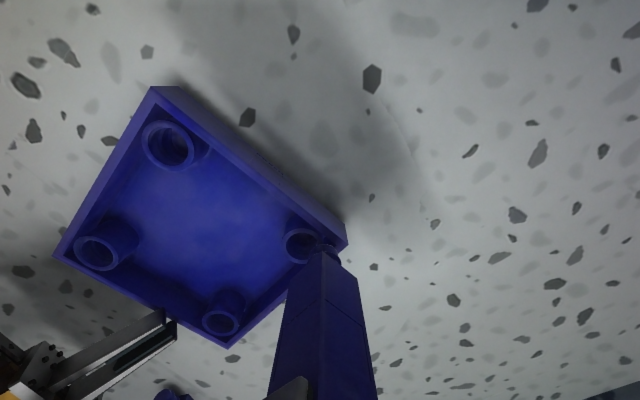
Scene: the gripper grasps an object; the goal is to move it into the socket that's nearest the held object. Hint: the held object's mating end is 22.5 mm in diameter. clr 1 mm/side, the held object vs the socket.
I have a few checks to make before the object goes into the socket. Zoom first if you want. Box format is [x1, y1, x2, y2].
[260, 200, 410, 350]
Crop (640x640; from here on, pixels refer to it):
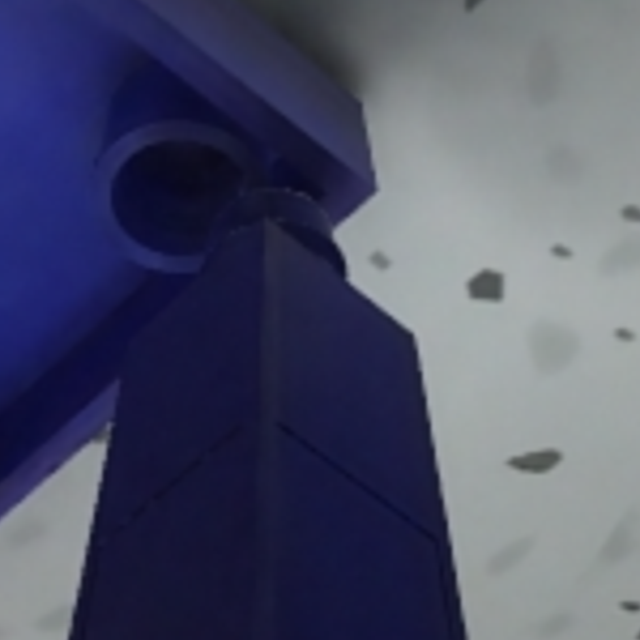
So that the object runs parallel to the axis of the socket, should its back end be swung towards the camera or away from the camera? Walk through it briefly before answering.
If it were straight, the object would be seen about 37° from end-on
It's seen about 34° from end-on
Its back end leans 37 - 34 = 3° towards the camera, so its leading end points away from the camera
Answer: away
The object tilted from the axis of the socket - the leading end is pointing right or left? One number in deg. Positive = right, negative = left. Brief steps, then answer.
Leading end at (272, 237)
50 mm back along its center line: (269, 467)
If it were straight, that would be at (279, 480)
The difference has a component of 11.8 px left
At about 7.95 px/mm, that's 11.8 / 7.95 = 1.5 mm
Its back end leans asin(1.5 / 50) = 2° that way, so its leading end points right
Answer: 2
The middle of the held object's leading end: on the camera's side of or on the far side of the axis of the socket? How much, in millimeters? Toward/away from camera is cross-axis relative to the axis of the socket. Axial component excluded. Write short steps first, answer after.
Leading end at (272, 237), socket at (180, 199)
Gap along the axis ≈ 11.8 mm
Pushed straight in, it lands at (271, 196)
Its miss has a component of 5.7 px towards the camera
Scale that way ≈ 4.67 px/mm
Offset = 5.7 / 4.67 = 1.2 mm
Answer: camera's side, 1.2 mm
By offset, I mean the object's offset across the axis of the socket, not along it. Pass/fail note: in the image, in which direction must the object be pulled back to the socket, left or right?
Left
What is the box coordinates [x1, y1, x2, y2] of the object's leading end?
[212, 184, 333, 288]
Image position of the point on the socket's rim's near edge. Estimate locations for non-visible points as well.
(181, 138)
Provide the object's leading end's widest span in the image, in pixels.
121 px
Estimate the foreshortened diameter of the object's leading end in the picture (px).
103 px
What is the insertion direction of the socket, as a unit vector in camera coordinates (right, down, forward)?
[0.00, -0.41, 0.91]
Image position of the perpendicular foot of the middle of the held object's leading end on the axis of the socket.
(176, 240)
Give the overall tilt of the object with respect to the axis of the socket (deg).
3°
